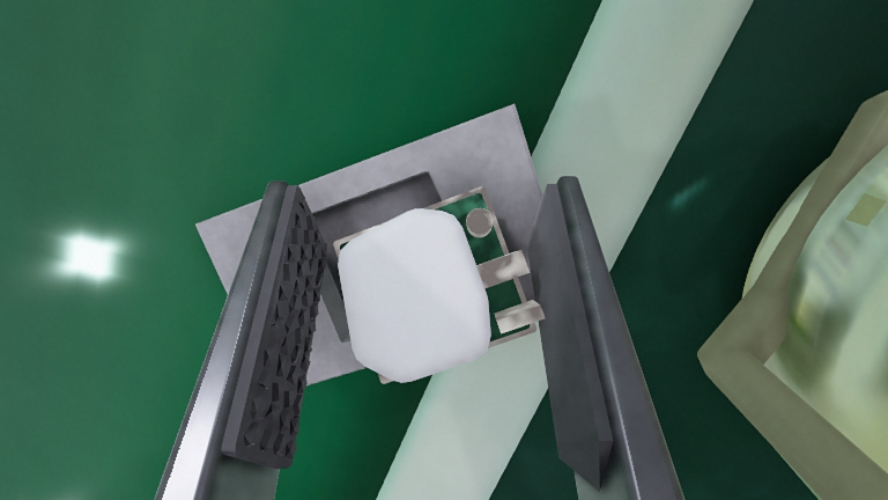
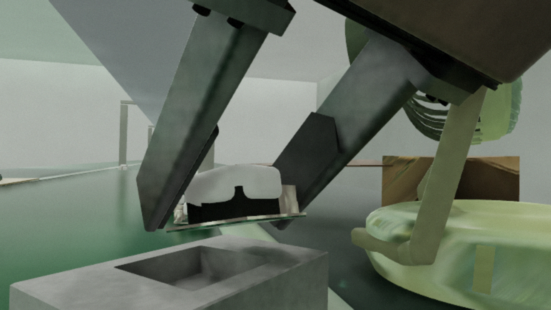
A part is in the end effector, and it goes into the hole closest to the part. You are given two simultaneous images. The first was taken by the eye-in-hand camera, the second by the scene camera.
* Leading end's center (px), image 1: (436, 284)
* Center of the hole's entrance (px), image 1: (385, 260)
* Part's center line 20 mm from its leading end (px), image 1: (425, 290)
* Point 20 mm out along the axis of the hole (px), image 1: (366, 279)
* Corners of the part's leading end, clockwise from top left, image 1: (334, 242), (489, 184), (542, 327), (383, 382)
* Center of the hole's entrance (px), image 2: (199, 263)
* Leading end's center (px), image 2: (240, 224)
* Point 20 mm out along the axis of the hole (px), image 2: (200, 208)
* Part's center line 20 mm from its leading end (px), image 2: (235, 173)
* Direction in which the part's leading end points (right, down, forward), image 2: [0.12, 0.98, -0.19]
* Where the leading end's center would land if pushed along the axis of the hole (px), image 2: (240, 258)
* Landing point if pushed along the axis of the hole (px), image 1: (440, 270)

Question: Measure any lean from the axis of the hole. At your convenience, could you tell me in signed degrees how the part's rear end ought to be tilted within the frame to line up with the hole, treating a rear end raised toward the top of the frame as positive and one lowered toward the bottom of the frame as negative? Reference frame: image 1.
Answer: -13°

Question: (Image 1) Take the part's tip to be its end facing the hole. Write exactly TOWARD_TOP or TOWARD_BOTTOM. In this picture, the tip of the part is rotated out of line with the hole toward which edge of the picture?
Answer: TOWARD_BOTTOM

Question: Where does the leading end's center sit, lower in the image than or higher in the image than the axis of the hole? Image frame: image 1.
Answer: Lower

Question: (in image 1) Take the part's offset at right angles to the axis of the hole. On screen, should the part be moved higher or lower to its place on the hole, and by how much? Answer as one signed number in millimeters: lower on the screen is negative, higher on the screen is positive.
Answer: +2.7 mm

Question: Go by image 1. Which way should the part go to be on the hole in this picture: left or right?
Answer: left

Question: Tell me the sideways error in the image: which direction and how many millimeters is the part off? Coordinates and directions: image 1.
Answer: Right, 16.0 mm

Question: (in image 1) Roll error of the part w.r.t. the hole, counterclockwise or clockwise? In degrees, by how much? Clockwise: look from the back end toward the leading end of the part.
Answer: Counterclockwise, 1 degree

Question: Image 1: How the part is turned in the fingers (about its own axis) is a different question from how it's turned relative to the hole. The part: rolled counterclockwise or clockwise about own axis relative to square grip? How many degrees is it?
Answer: Counterclockwise, 19 degrees
